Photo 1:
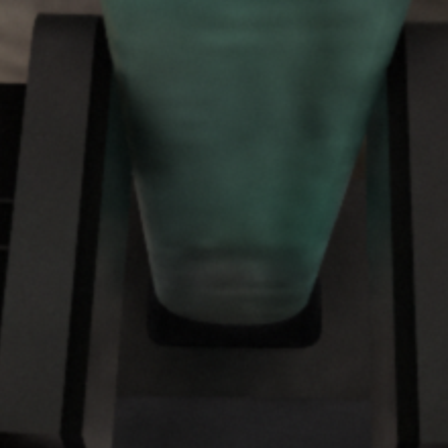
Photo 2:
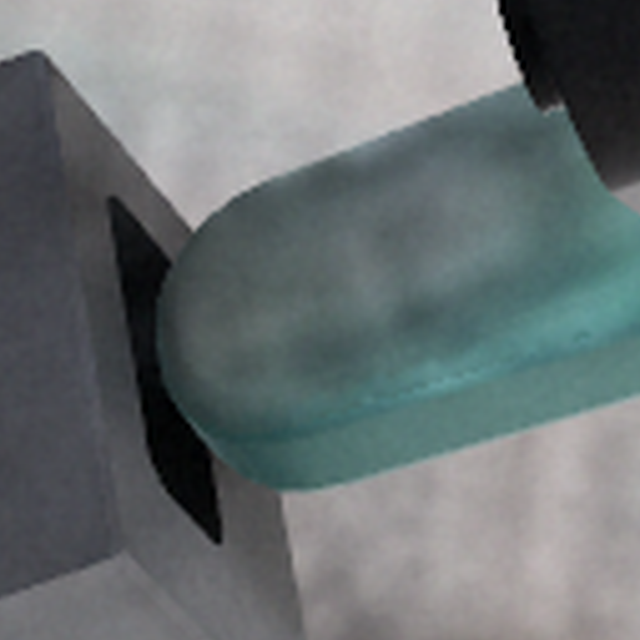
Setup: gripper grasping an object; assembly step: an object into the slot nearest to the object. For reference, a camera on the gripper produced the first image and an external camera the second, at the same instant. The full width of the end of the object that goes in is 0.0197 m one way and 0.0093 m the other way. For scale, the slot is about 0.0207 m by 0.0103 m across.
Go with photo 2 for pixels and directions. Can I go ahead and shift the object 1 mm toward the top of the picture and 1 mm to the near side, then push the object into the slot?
Yes. It's already straight, so go ahead.
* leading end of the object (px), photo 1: (233, 292)
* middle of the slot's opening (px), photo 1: (234, 306)
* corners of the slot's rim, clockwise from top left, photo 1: (148, 264), (321, 266), (321, 348), (146, 346)
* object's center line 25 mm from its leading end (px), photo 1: (238, 212)
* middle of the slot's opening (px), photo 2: (165, 368)
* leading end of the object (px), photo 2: (179, 380)
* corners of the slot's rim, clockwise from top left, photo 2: (103, 180), (178, 268), (228, 558), (152, 476)
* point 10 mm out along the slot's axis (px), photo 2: (325, 310)
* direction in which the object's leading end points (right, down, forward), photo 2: [-0.94, 0.31, 0.14]
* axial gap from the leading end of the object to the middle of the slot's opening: 0 mm
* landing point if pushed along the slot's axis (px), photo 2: (177, 381)
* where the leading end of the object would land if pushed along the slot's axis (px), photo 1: (233, 292)
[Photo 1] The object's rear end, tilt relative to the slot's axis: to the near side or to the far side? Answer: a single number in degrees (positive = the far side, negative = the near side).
+0.1
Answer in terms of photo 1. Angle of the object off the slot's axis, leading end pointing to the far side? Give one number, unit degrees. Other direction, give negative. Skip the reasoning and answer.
-0.1
